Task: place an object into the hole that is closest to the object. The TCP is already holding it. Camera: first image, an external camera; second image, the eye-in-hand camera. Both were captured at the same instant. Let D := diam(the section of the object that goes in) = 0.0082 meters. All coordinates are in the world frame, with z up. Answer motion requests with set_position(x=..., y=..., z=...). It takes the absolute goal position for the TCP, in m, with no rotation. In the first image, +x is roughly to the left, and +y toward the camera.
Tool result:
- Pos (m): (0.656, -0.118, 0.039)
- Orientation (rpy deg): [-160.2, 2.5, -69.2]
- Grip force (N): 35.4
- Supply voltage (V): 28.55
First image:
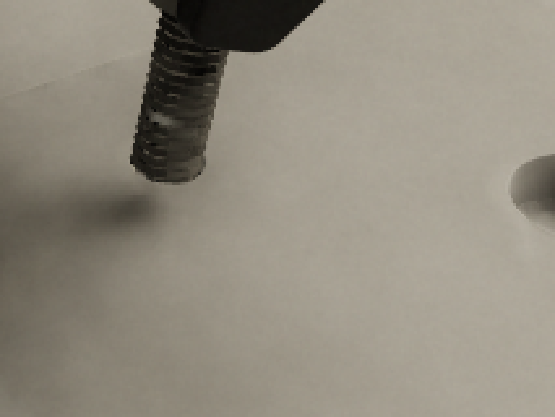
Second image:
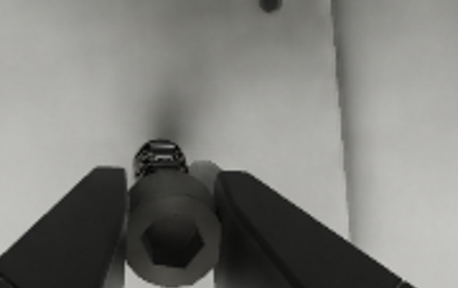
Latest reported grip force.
35.4 N
